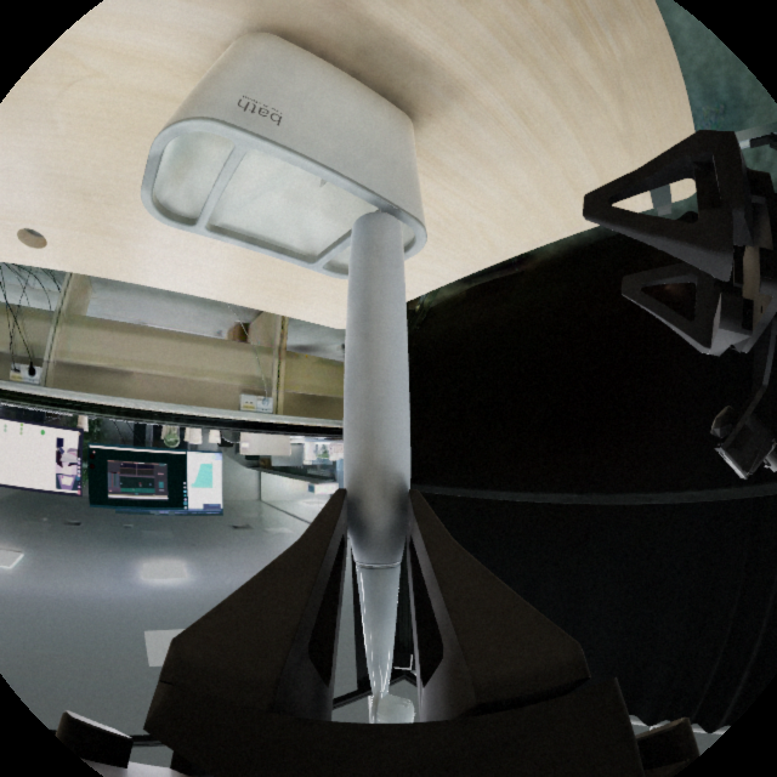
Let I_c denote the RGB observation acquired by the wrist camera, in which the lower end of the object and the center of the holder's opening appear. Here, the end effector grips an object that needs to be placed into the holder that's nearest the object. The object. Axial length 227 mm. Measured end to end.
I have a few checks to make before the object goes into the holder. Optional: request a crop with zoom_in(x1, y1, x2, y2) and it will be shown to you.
zoom_in(190, 80, 570, 460)
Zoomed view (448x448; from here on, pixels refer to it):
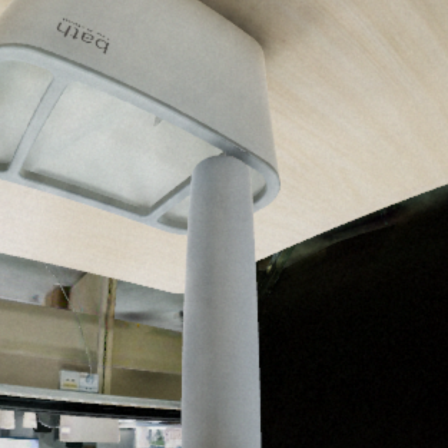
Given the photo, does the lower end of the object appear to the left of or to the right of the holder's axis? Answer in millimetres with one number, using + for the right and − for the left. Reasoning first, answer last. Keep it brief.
Leading end at (221, 174), holder at (214, 204)
Gap along the axis ≈ 5.0 mm
Pushed straight in, it lands at (221, 165)
Its miss has a component of 6.1 px to the right
Scale that way ≈ 2.19 px/mm
Offset = 6.1 / 2.19 = 2.8 mm
Answer: 2.8
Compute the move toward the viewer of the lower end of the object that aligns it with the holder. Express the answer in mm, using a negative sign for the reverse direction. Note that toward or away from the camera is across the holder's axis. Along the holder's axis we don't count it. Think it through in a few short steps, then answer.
Leading end at (221, 174), holder at (214, 204)
Gap along the axis ≈ 5.0 mm
Pushed straight in, it lands at (221, 165)
Its miss has a component of 39.2 px toward the viewer
Scale that way ≈ 1.26 px/mm
Offset = 39.2 / 1.26 = 31.1 mm
Answer: -31.1
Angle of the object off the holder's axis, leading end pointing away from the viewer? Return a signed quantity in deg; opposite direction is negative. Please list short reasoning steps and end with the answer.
If it were straight, the object would be seen about 52° from end-on
It's seen about 45° from end-on
Its rear end leans 52 - 45 = 7° toward the viewer, so its leading end points away from the viewer
Answer: 7
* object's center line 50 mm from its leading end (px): (220, 275)
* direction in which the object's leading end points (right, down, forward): [-0.01, -0.95, 0.31]
